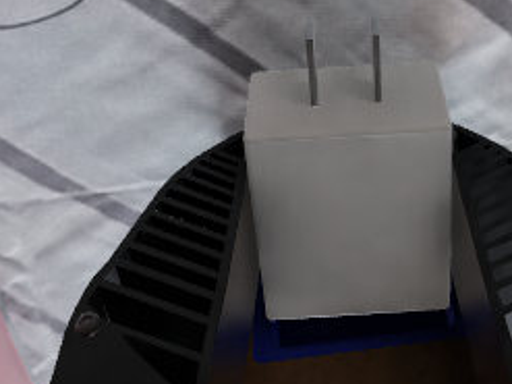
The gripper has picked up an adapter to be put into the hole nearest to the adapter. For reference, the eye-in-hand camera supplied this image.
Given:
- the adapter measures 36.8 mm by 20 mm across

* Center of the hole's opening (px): (359, 285)
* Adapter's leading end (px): (356, 276)
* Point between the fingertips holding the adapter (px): (350, 165)
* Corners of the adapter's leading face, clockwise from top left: (271, 244), (436, 233), (450, 311), (266, 323)
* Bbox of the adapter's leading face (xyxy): [266, 233, 450, 323]
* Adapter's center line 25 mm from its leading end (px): (351, 186)
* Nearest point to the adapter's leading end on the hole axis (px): (358, 276)
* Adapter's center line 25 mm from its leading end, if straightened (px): (352, 225)
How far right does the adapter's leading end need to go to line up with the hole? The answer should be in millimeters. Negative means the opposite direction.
0.5
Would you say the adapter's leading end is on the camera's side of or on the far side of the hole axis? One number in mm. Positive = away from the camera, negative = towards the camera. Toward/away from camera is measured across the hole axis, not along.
0.1
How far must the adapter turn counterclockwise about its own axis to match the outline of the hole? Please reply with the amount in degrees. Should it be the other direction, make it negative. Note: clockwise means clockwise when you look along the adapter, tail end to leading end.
3.2
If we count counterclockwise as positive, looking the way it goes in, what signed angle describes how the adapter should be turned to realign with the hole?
3.2°
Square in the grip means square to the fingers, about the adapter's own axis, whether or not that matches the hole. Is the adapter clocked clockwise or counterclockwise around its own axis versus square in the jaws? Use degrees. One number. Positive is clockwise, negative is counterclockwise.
-0.8
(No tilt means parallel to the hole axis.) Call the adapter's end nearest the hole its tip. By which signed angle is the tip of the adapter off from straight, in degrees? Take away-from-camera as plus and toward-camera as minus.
-20.1°
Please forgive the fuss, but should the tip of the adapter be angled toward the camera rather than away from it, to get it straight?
No
